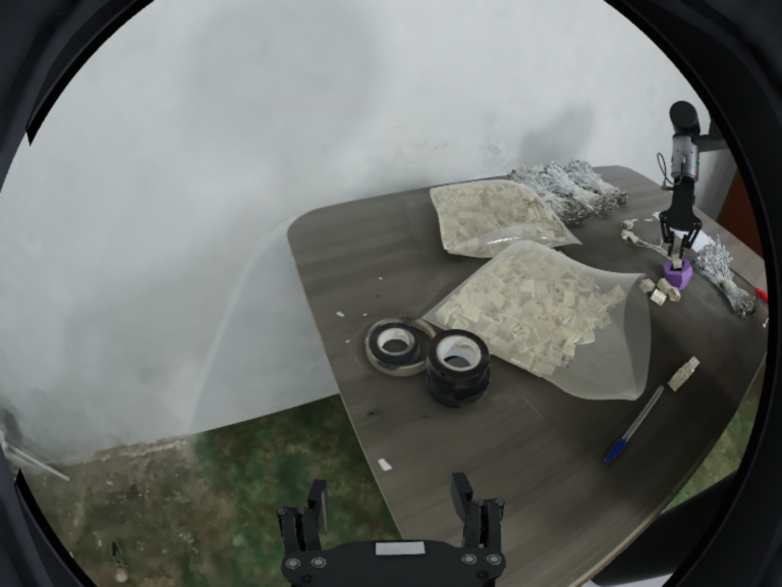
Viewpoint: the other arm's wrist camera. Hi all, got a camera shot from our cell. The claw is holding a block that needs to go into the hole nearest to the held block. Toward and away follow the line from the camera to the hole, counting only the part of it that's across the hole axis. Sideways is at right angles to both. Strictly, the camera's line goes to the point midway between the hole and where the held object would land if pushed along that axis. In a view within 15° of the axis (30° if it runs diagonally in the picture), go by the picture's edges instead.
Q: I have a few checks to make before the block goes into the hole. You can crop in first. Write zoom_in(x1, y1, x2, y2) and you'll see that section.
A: zoom_in(610, 200, 720, 310)
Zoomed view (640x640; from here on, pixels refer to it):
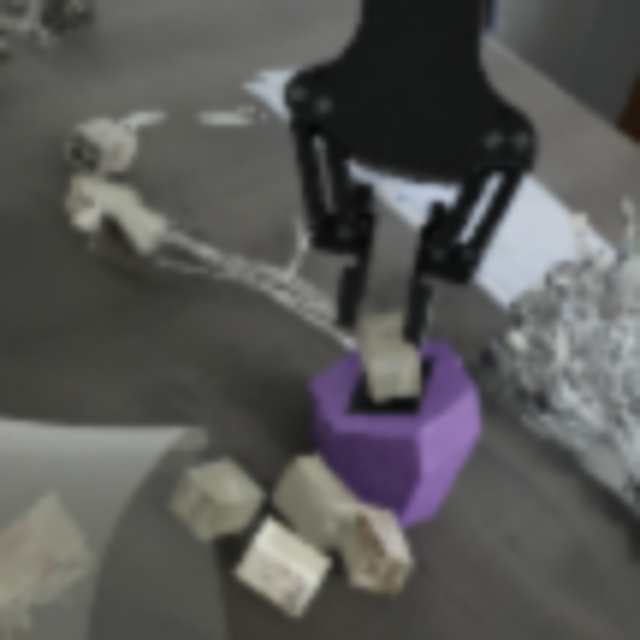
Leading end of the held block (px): x=389, y=370
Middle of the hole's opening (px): x=391, y=385
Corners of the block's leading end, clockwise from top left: x=358, y=347, x=405, y=340, x=420, y=393, x=372, y=400
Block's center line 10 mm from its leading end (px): x=389, y=348
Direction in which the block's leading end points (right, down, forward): [0.55, 0.63, 0.55]
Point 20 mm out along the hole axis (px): x=382, y=333
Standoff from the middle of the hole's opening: 5.6 mm
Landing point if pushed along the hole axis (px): x=391, y=384
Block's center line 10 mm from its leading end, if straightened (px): x=385, y=344

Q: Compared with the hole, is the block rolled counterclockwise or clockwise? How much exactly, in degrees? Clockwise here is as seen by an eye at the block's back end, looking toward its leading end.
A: Can't tell exactly from this view: somewhere between 15° counterclockwise and 49° counterclockwise. A closer look or another angle would help.

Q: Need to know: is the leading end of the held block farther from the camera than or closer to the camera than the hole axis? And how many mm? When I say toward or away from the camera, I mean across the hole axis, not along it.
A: Hard to tell from this view: somewhere between 2.0 mm closer and 13.0 mm farther. I'd look again from closer, or from another side.

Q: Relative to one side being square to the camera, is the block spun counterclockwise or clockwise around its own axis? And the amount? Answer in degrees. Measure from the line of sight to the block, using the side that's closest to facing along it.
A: Hard to tell from this view: probably between 4° counterclockwise and 38° counterclockwise. A closer look or another angle would help.

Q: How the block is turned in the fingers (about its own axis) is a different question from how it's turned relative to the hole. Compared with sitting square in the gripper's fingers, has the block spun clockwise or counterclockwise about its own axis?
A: Counterclockwise

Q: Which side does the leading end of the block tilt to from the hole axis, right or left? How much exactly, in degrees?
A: Left, 7°

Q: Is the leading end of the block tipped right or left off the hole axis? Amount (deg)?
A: Left, 7°
